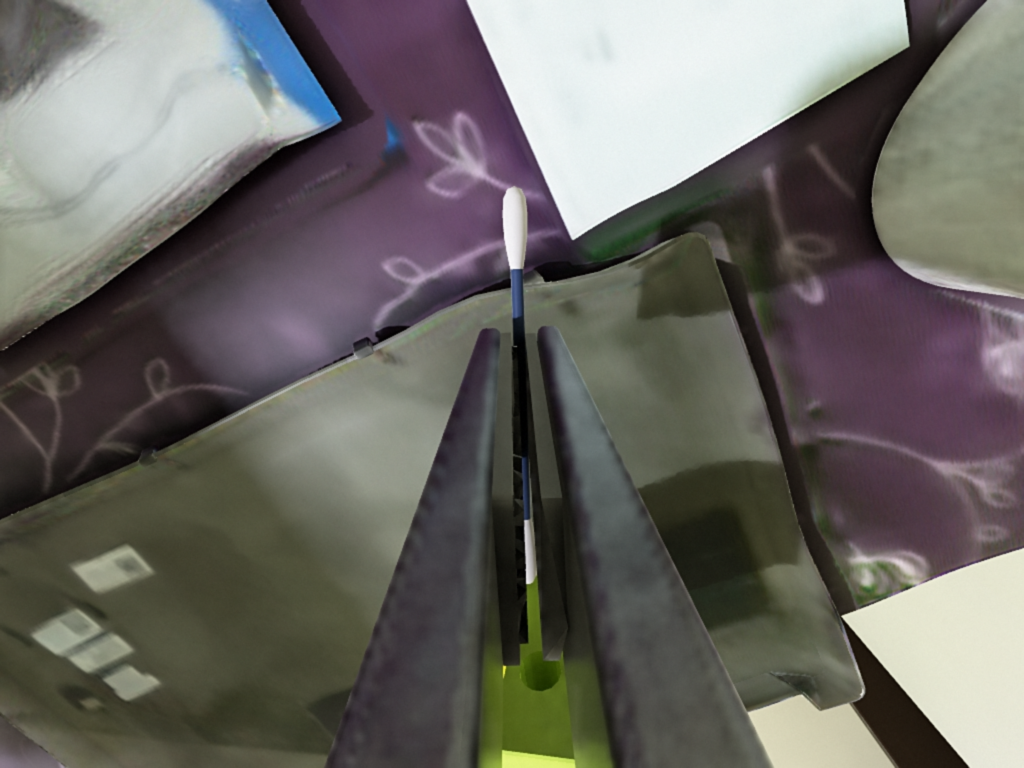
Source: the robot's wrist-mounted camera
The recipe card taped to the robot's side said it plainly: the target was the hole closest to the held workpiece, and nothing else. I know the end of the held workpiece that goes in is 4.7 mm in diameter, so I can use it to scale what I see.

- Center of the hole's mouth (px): [540, 670]
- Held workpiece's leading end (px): [527, 582]
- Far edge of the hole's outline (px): [537, 651]
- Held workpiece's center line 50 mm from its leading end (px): [519, 350]
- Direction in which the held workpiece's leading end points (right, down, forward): [0.04, 0.99, 0.16]
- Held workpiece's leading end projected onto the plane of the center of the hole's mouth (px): [541, 678]

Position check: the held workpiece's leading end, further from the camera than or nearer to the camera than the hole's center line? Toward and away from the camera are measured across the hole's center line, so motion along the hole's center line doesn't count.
Nearer

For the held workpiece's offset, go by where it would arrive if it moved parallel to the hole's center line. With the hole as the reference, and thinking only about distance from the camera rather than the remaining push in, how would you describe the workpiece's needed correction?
Further from the camera

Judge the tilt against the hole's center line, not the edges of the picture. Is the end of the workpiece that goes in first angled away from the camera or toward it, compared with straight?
toward

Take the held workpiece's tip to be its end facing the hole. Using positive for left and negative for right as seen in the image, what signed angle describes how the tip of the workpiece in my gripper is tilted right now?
6°

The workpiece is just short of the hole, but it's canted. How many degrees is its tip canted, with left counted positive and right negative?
+6°
